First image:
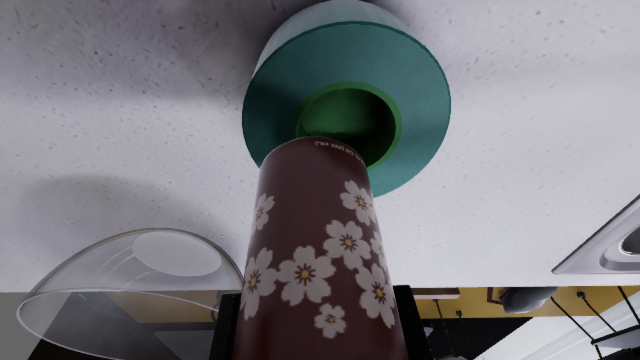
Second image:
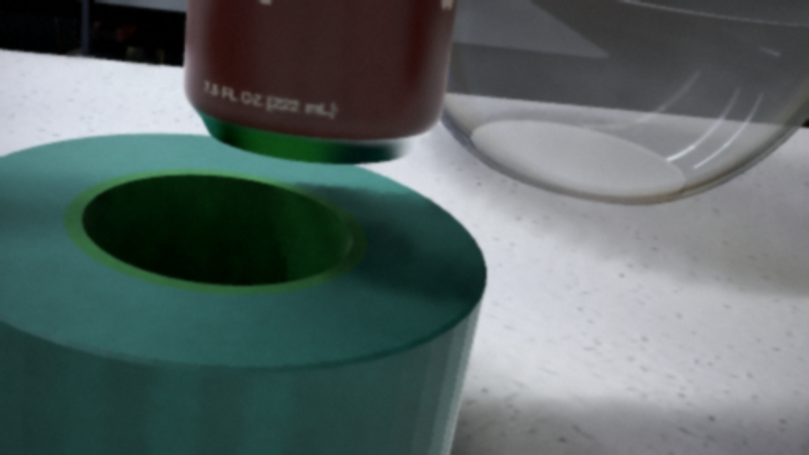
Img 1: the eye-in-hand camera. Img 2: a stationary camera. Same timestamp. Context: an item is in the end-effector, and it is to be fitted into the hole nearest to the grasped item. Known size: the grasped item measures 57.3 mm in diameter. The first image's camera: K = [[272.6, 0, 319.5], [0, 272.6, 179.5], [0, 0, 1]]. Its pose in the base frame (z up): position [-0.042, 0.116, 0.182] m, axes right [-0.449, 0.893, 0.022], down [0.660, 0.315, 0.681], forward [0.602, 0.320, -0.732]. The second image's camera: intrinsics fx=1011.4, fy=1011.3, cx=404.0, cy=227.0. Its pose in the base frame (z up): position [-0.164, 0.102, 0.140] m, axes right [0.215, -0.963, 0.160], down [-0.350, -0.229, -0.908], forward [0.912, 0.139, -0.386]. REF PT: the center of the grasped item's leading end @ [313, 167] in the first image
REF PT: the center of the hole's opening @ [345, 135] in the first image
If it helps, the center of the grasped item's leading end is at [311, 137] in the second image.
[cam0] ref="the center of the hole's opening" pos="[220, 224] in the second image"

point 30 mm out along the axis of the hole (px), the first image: [350, 169]
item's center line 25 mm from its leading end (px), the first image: [314, 204]
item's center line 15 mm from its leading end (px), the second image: [317, 71]
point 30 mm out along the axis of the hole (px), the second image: [233, 92]
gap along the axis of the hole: 1.9 cm
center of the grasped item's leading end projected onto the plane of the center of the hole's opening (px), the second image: [301, 213]
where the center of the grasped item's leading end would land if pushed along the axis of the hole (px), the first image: [312, 147]
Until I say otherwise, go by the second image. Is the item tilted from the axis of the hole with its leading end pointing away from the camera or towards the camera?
towards
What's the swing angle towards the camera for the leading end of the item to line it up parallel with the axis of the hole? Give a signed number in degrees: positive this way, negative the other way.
-5
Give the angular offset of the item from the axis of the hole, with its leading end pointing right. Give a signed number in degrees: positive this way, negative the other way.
2
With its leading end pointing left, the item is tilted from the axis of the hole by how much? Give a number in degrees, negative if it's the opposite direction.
-2
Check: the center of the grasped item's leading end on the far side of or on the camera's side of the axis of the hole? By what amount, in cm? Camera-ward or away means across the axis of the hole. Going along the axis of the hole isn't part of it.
1.1 cm to the far side
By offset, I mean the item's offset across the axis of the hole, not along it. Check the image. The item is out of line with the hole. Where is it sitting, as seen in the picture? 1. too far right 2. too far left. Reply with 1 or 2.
1
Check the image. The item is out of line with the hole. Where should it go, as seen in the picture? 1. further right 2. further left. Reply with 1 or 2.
2
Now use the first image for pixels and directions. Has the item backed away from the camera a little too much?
Yes
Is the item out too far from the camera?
Yes
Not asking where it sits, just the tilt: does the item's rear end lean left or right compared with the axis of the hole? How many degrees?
1° right
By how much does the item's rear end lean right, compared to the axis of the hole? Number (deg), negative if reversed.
1
